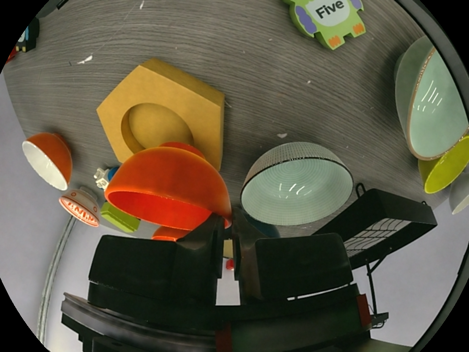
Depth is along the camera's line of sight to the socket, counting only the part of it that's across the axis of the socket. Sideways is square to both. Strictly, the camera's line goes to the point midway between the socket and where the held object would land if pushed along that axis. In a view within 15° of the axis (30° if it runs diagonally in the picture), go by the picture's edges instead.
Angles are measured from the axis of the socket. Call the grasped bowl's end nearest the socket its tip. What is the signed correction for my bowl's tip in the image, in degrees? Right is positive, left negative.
7°
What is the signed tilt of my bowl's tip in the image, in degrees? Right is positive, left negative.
-7°
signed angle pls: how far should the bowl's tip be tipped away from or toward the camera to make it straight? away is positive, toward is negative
+10°
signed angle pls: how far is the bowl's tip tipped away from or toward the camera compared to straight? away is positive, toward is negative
-10°
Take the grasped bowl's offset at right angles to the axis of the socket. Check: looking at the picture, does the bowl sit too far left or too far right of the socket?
Too far right
